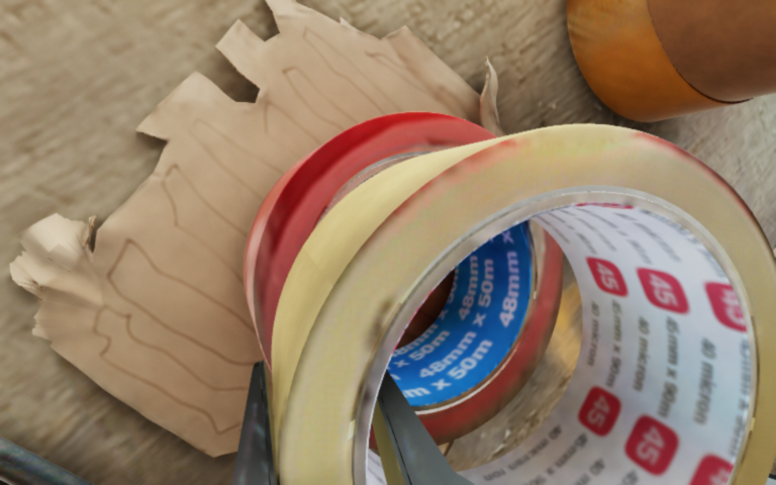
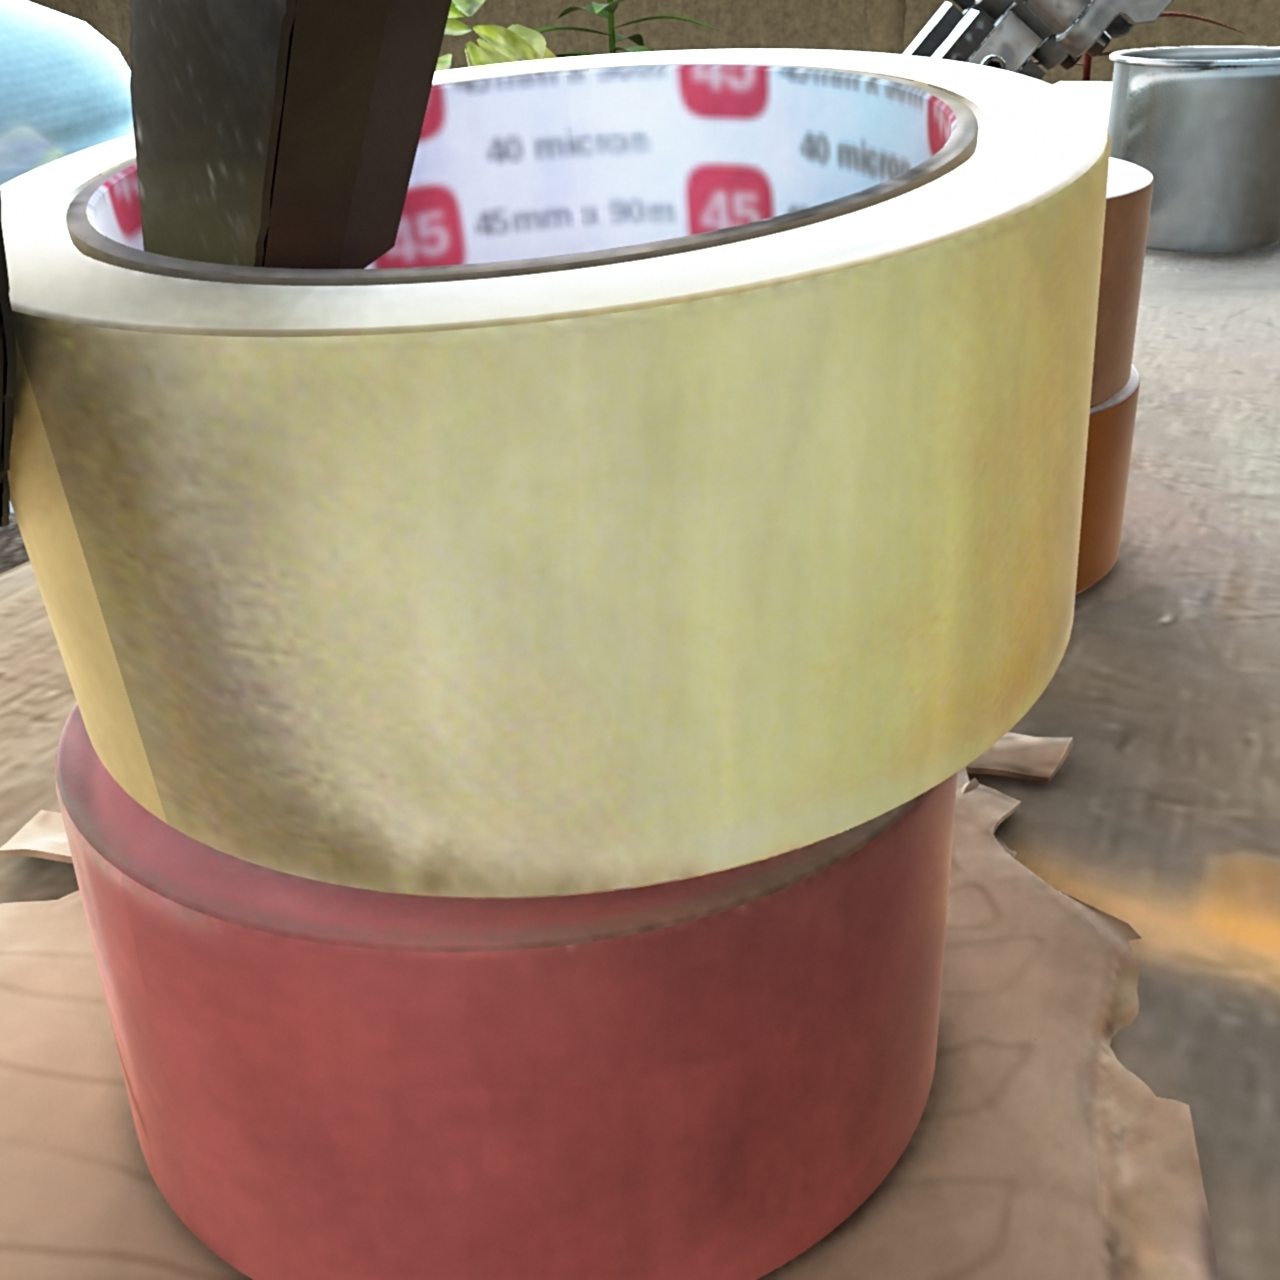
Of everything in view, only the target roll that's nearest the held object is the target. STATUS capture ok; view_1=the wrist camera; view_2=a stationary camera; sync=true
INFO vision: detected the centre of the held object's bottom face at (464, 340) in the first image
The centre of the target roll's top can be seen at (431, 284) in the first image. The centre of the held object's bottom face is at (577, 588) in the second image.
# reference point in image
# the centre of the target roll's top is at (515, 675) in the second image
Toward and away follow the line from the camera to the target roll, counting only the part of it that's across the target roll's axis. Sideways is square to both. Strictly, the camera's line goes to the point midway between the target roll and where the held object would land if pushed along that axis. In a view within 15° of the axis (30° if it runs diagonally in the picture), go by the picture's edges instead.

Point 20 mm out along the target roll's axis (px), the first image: (466, 297)
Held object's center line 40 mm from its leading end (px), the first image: (563, 412)
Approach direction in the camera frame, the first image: [-0.36, -0.06, 0.93]
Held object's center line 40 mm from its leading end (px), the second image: (531, 206)
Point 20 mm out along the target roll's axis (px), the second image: (503, 514)
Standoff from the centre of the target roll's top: 15.2 mm
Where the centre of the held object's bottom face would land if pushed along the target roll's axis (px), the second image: (583, 715)
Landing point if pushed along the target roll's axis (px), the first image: (438, 326)
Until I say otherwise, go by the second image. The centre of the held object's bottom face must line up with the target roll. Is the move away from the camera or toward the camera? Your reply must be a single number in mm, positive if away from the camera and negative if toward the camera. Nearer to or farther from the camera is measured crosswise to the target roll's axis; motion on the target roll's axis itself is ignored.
10.7
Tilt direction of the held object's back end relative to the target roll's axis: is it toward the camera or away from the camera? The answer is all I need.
Toward
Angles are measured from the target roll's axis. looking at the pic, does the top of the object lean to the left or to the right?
left
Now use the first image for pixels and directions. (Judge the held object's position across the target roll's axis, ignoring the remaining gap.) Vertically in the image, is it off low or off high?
Low
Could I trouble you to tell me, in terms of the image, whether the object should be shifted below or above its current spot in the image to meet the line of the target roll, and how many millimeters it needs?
Above, 10.5 mm
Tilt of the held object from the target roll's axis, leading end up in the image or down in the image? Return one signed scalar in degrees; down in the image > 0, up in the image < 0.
-5
